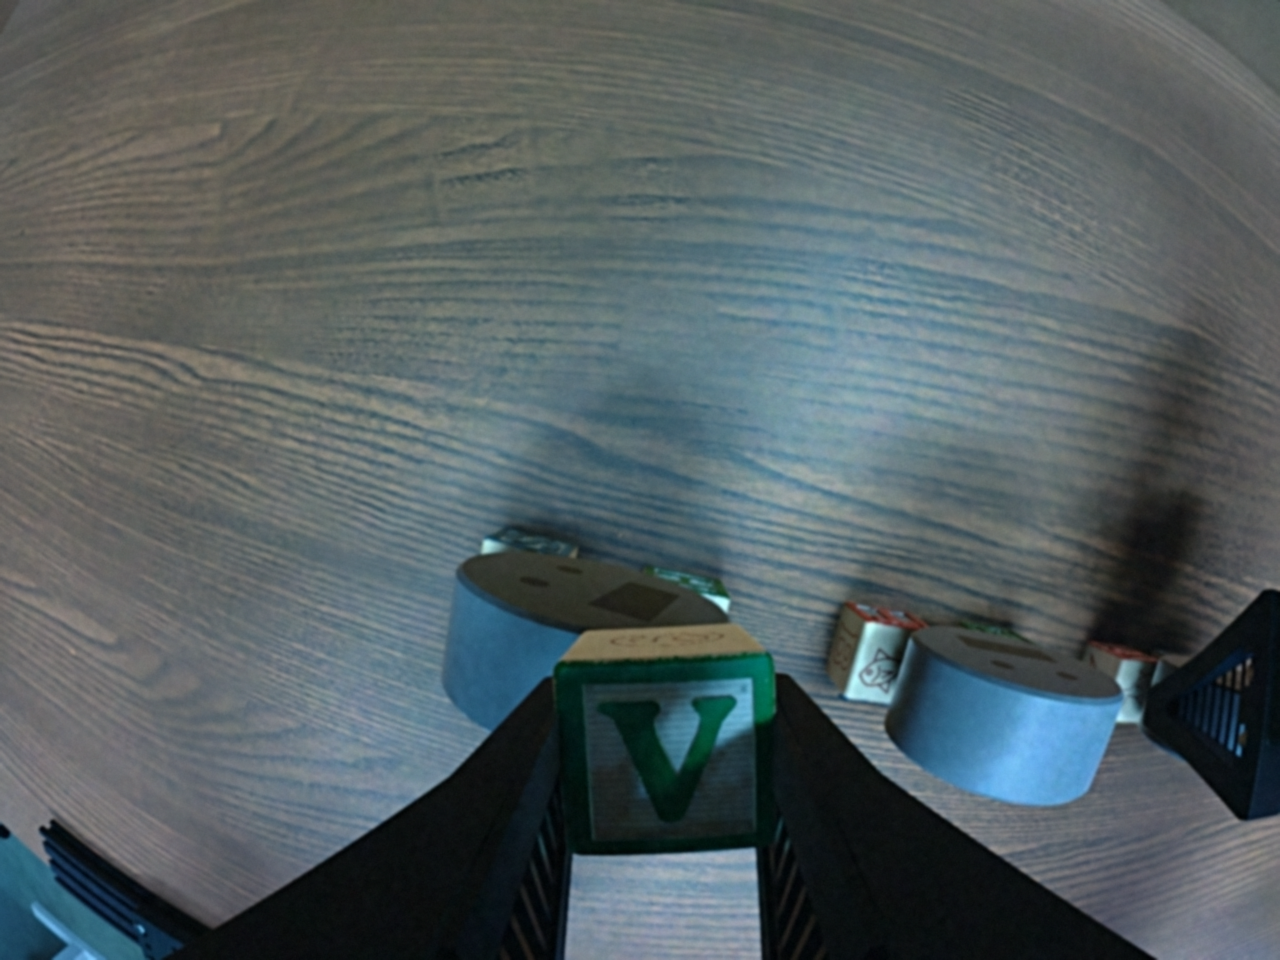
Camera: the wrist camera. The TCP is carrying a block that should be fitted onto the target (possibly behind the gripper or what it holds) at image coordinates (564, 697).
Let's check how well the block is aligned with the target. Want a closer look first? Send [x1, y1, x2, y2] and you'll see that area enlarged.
[470, 480, 940, 950]
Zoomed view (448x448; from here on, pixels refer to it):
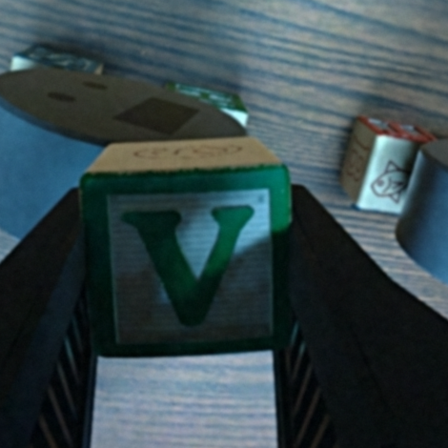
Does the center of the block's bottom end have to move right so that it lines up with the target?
No
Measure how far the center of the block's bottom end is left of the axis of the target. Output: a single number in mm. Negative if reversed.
-20
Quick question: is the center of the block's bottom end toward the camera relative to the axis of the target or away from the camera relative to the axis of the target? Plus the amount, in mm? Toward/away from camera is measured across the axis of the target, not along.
Toward, 11 mm
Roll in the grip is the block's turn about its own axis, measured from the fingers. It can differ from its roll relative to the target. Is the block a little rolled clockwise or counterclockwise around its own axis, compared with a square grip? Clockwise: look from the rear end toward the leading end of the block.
Counterclockwise
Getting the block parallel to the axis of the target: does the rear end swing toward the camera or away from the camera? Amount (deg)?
Away, 9 deg
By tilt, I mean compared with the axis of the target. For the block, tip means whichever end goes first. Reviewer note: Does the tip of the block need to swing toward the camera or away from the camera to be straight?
The tip needs to swing 9° toward the camera.
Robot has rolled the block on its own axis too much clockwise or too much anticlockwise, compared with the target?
anticlockwise
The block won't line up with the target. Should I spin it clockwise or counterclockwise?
Spin it 15° clockwise.
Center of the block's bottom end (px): x=185, y=215
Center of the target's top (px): x=90, y=207
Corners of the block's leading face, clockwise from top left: x=104, y=143, x=260, y=135, x=264, y=280, x=113, y=288
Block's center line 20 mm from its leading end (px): x=187, y=247
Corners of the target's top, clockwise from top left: x=64, y=133, x=141, y=150, x=115, y=273, x=43, y=257
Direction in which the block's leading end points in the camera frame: [0.03, 0.11, 0.99]
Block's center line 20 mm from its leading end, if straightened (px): x=187, y=265
